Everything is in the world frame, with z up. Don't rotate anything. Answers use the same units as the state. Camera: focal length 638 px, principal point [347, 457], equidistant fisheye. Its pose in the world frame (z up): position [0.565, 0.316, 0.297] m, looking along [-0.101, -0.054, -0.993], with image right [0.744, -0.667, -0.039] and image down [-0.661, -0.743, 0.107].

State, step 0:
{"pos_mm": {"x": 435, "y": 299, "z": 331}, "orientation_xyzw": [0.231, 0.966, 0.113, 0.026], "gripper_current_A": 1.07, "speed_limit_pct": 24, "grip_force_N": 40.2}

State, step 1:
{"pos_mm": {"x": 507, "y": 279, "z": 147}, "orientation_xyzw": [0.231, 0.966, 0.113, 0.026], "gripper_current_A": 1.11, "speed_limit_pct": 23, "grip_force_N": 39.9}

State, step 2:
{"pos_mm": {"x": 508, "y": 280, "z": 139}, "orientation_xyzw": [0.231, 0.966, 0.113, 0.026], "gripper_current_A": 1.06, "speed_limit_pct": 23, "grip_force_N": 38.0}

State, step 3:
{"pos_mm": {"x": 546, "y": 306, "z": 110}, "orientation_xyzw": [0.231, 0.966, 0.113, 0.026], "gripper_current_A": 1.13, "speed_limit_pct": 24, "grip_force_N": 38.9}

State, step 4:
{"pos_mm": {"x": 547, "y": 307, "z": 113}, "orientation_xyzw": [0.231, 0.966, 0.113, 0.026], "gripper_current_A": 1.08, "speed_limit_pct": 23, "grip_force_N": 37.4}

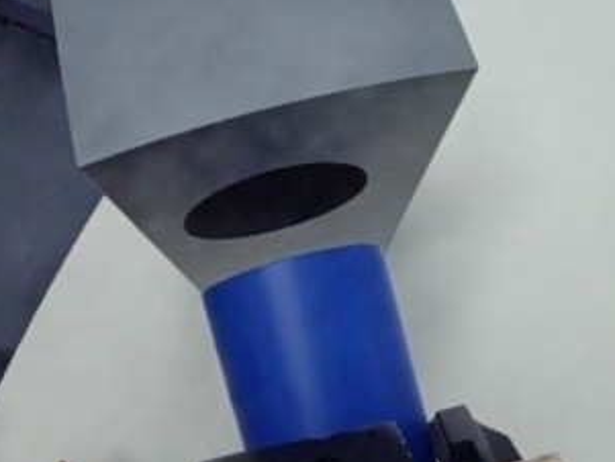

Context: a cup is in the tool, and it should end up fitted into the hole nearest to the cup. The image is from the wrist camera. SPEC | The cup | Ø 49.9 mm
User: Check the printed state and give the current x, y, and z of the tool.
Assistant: {"x": 547, "y": 307, "z": 113}
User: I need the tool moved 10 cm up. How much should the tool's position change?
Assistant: {"x": 0, "y": 0, "z": 100}
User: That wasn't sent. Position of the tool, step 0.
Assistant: {"x": 435, "y": 299, "z": 331}
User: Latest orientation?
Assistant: [0.231, 0.966, 0.113, 0.026]
